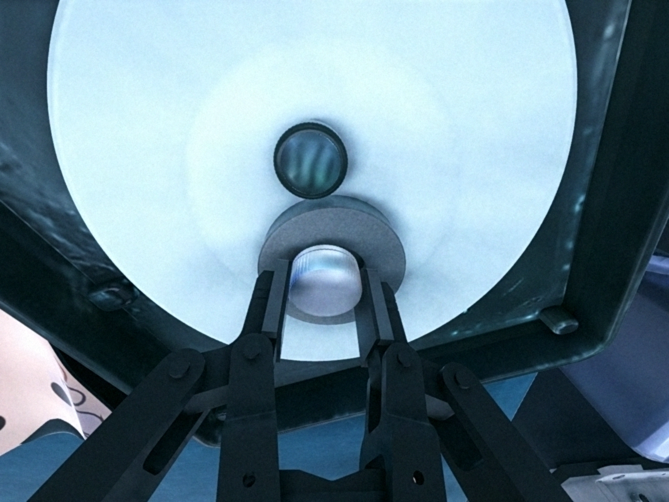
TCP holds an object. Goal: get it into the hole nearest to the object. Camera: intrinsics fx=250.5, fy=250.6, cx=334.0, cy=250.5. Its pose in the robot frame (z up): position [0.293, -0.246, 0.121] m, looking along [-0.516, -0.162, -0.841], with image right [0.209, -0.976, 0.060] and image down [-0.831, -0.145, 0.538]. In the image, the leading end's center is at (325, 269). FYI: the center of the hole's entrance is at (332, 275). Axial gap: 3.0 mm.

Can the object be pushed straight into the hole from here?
No. Tilt the object's tail end 2.1° to the right and 9.7° toward the viewer, pivoting on its leading end. Move the object 3.7 mm to the right and 6.6 mm away from the viewer. Then guide it straight in.

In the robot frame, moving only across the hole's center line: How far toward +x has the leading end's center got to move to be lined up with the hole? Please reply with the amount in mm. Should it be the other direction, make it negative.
-5.5

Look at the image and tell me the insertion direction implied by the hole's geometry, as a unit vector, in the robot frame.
[0.00, 0.00, -1.00]

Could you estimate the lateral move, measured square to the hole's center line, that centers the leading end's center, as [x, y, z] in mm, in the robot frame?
[-5.5, -5.3, 0.0]
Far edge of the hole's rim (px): (334, 300)
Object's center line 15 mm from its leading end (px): (325, 293)
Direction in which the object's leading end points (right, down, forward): [-0.03, -0.67, 0.74]
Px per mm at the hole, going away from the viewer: 1.5
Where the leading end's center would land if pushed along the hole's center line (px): (324, 265)
